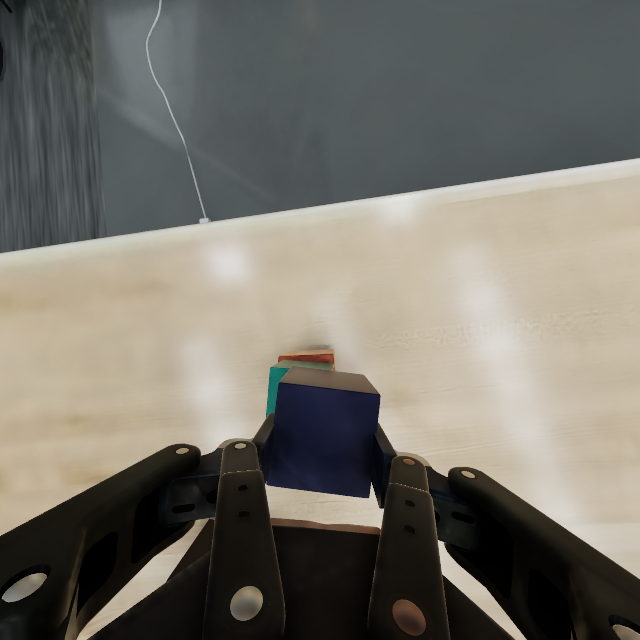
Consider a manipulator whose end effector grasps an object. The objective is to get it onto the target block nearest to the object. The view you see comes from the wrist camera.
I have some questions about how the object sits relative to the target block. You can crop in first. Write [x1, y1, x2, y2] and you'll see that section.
[220, 300, 400, 480]
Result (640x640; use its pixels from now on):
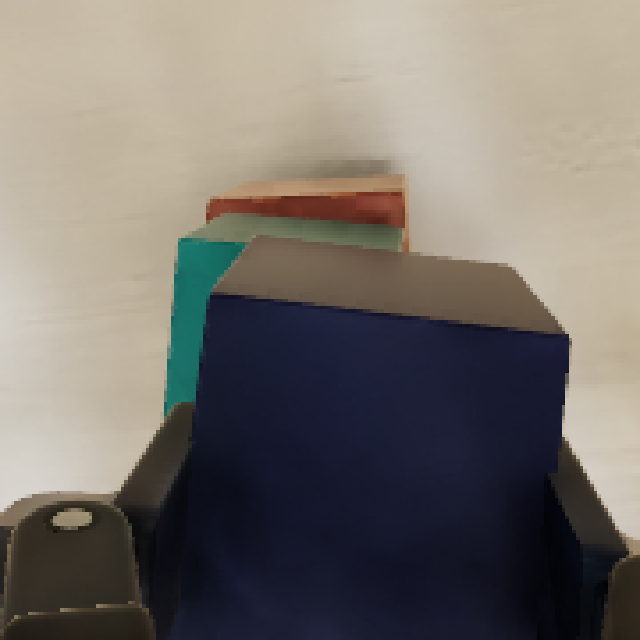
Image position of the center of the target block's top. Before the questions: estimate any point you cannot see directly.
[282, 361]
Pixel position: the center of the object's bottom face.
[368, 379]
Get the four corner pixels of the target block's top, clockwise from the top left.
[175, 236], [408, 255], [392, 489], [157, 465]
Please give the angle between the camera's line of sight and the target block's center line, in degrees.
17
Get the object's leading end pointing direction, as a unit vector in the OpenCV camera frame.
[0.01, 0.03, 1.00]
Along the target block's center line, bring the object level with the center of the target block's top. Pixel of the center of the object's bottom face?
[369, 372]
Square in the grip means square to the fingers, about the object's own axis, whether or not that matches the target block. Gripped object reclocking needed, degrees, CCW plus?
+2°
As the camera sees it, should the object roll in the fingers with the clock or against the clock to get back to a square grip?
against the clock
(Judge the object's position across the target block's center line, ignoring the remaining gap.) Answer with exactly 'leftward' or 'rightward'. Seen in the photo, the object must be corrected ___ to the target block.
leftward
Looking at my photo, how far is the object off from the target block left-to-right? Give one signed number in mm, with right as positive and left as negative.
+17 mm
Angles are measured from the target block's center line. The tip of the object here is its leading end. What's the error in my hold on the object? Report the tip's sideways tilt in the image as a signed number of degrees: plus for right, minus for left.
-3°
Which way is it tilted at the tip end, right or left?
left
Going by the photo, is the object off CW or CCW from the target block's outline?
It's off 3° CW.
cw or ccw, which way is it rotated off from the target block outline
cw
